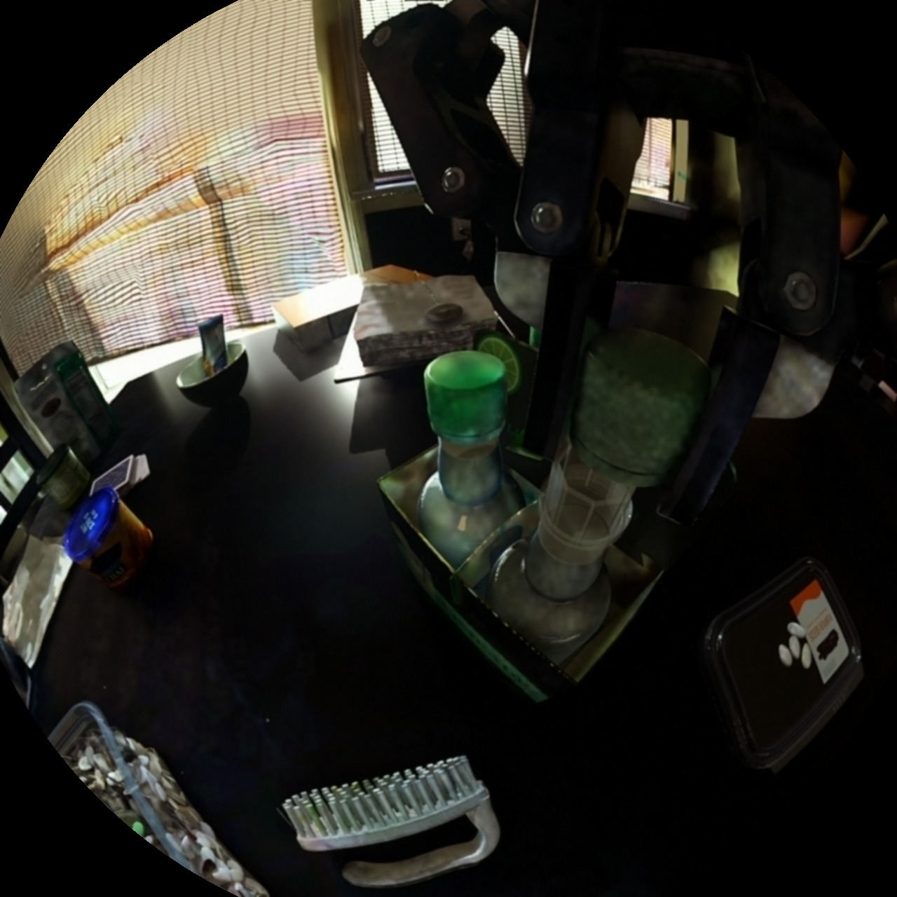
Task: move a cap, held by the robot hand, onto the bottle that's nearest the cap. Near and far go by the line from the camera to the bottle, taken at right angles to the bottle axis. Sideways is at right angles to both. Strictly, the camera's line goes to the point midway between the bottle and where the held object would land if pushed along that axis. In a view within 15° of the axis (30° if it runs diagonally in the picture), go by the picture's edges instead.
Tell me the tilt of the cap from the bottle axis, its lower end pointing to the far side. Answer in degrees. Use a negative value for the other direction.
0
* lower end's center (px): (626, 441)
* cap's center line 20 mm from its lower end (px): (652, 355)
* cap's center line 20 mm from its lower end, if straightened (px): (652, 355)
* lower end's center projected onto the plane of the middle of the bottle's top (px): (614, 472)
